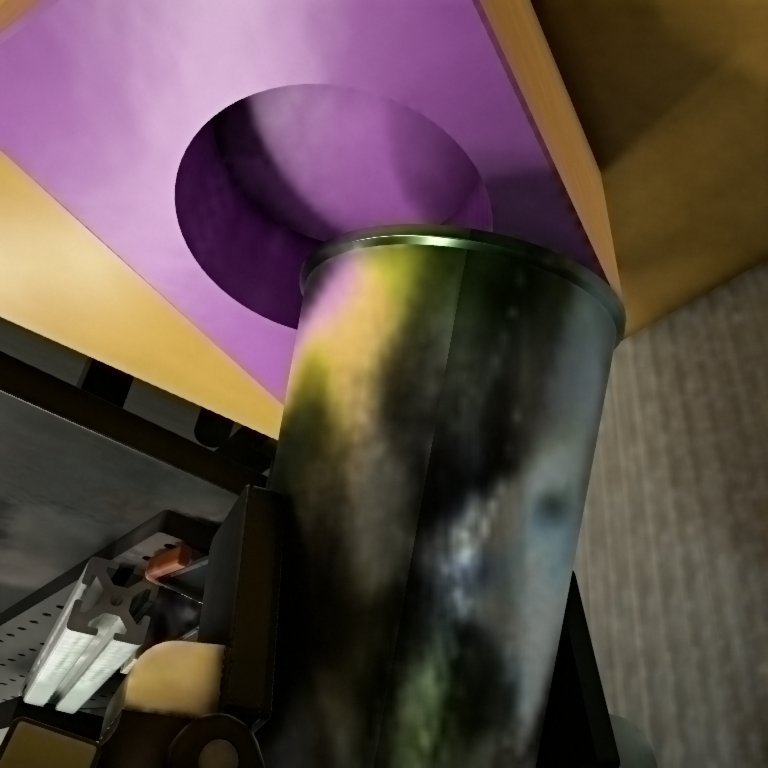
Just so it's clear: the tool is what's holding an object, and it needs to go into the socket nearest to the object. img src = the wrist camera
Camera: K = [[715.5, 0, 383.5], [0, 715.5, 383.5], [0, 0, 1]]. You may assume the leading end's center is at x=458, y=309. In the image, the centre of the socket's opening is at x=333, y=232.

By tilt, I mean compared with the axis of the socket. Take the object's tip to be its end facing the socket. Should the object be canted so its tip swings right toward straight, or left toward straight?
Left

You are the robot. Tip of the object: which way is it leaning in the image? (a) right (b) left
a

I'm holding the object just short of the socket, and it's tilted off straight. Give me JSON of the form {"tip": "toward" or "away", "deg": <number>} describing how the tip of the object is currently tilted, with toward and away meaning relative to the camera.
{"tip": "toward", "deg": 21}

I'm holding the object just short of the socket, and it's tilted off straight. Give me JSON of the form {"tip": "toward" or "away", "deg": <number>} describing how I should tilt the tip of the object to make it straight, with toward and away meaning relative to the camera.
{"tip": "away", "deg": 21}

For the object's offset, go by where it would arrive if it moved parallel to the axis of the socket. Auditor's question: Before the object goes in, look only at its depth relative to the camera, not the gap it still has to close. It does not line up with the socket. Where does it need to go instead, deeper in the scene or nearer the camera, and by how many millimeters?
Nearer the camera, 5 mm

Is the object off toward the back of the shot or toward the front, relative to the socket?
Toward the back

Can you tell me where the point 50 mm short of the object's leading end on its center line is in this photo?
x=414, y=550

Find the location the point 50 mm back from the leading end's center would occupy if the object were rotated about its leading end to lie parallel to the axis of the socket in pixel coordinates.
x=453, y=528

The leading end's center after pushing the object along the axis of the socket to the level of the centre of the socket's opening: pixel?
x=459, y=263

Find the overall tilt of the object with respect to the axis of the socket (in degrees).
22°
